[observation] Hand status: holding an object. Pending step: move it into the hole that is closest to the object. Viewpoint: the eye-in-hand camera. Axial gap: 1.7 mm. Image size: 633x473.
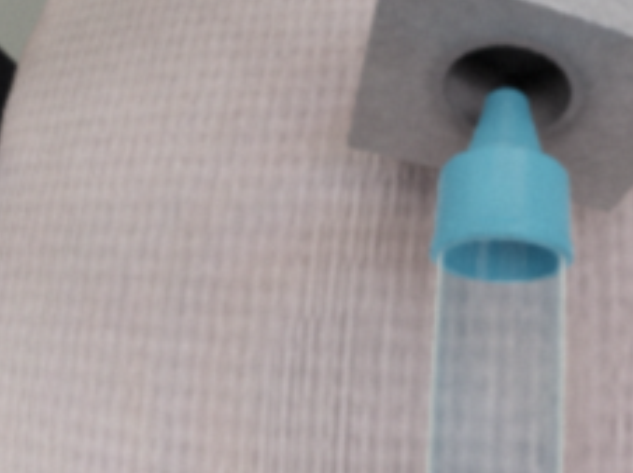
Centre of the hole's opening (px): x=506, y=92
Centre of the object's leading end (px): x=506, y=98
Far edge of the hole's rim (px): x=502, y=133
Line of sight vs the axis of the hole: 46 deg
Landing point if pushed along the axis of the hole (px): x=507, y=94

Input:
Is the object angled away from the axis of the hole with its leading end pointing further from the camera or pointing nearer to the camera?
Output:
Nearer

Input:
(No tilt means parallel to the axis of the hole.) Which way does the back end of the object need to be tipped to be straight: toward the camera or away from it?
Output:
The back end needs to be tipped toward the camera.

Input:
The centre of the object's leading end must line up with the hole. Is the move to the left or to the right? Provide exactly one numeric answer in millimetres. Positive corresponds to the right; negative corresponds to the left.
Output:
-0.2

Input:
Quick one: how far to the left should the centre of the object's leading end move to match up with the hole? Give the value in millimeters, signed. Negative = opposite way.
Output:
0.2

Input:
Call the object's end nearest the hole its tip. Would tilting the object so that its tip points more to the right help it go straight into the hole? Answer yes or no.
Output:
yes

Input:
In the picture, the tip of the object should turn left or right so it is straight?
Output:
right
